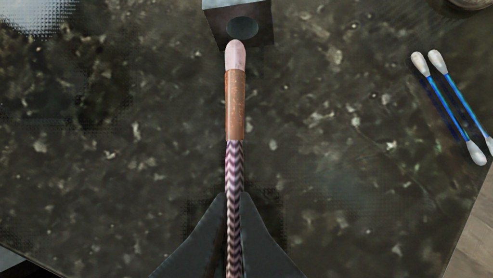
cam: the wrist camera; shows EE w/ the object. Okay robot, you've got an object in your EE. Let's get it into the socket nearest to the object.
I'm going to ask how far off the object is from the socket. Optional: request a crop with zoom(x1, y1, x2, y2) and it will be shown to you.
zoom(160, 0, 290, 130)
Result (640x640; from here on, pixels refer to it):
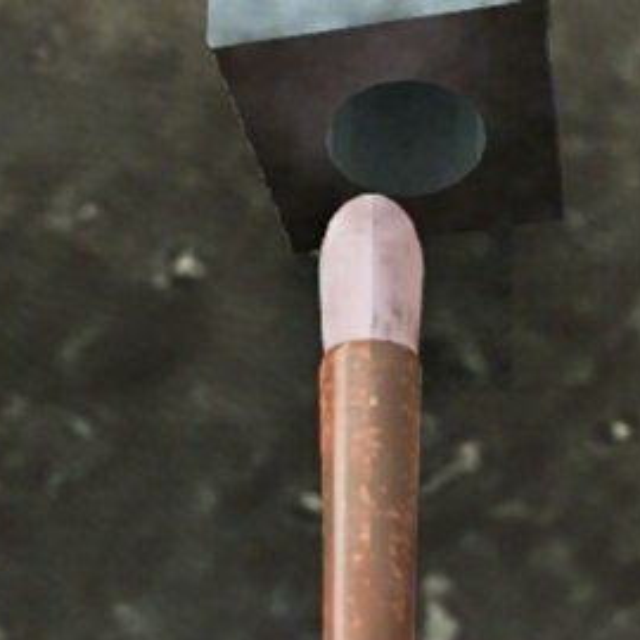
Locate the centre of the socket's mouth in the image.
x=405, y=141
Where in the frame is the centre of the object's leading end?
x=372, y=199
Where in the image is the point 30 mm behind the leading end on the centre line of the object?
x=370, y=511
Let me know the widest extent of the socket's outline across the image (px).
158 px
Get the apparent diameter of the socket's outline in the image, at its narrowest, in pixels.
115 px
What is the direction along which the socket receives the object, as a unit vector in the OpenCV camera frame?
[-0.02, -0.94, 0.33]
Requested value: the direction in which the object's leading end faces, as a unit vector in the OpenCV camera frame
[0.00, -0.99, 0.16]
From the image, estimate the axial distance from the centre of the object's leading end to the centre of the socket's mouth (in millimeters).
3.6 mm
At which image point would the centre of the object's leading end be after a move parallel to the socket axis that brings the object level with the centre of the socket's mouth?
x=371, y=168
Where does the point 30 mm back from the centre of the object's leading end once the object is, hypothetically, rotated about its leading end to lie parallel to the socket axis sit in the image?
x=375, y=488
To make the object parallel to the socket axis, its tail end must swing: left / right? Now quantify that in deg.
right, 1°
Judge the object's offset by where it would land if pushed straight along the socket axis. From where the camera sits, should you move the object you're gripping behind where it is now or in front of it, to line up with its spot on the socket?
In front
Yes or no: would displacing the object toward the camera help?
Yes
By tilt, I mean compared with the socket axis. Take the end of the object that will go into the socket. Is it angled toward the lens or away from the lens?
Toward the lens
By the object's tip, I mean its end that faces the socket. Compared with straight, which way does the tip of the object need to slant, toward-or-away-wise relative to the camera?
Away from the camera
